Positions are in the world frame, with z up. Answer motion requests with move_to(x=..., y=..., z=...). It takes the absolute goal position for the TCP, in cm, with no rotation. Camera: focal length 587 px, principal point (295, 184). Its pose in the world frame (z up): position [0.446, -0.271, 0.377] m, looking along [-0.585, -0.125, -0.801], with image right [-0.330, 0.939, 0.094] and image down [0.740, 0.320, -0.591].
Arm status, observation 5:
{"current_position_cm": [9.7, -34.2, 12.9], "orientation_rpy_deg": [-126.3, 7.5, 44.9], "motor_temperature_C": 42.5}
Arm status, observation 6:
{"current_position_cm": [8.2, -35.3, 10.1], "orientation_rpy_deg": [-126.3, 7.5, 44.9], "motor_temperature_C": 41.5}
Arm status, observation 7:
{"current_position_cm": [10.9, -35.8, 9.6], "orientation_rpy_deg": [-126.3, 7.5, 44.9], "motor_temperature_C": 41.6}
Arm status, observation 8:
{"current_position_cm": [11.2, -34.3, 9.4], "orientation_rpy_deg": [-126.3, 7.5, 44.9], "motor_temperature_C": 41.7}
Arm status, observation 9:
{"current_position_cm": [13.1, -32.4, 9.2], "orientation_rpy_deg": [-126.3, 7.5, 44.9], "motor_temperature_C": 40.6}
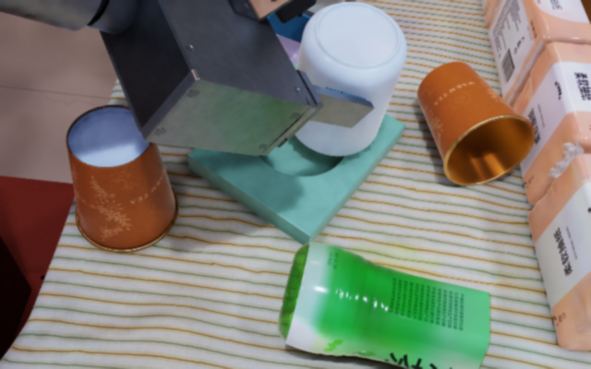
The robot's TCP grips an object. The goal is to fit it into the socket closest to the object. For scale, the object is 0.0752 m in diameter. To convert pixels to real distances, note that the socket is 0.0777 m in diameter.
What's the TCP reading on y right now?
-32.4

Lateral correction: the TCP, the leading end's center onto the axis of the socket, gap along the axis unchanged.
move_to(x=15.4, y=-34.4, z=9.2)
